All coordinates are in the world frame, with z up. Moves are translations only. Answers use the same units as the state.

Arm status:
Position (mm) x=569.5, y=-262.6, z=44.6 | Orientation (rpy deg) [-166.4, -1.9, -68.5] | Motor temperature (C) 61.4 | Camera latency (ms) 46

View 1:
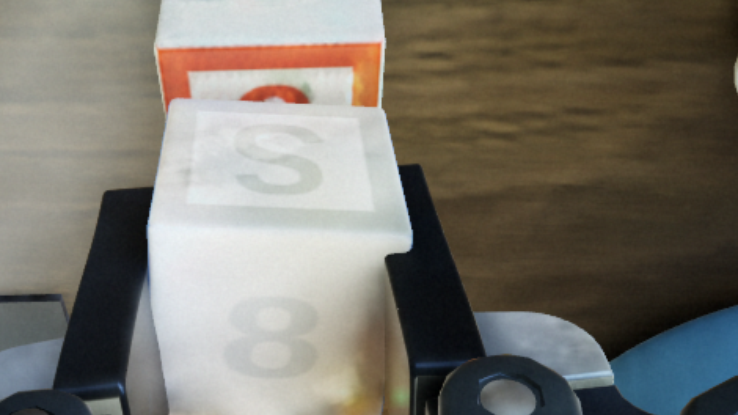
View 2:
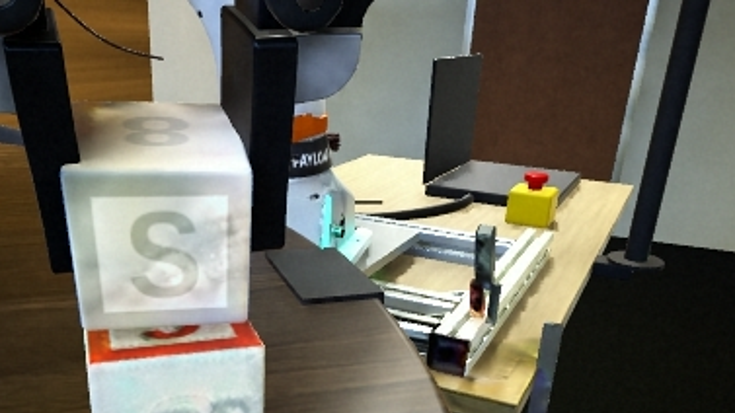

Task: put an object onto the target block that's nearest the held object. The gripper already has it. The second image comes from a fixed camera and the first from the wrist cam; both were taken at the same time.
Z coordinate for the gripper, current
44.6 mm
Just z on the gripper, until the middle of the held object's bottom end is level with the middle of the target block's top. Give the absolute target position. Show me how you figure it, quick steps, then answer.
Now at x=569.5, y=-262.6, z=44.6
Move by x=0.0, y=0.0, z=-4.4
x: 569.5 + 0.0 = 569.5
y: -262.6 + 0.0 = -262.6
z: 44.6 - 4.4 = 40.2
Final answer: x=569.5, y=-262.6, z=40.2
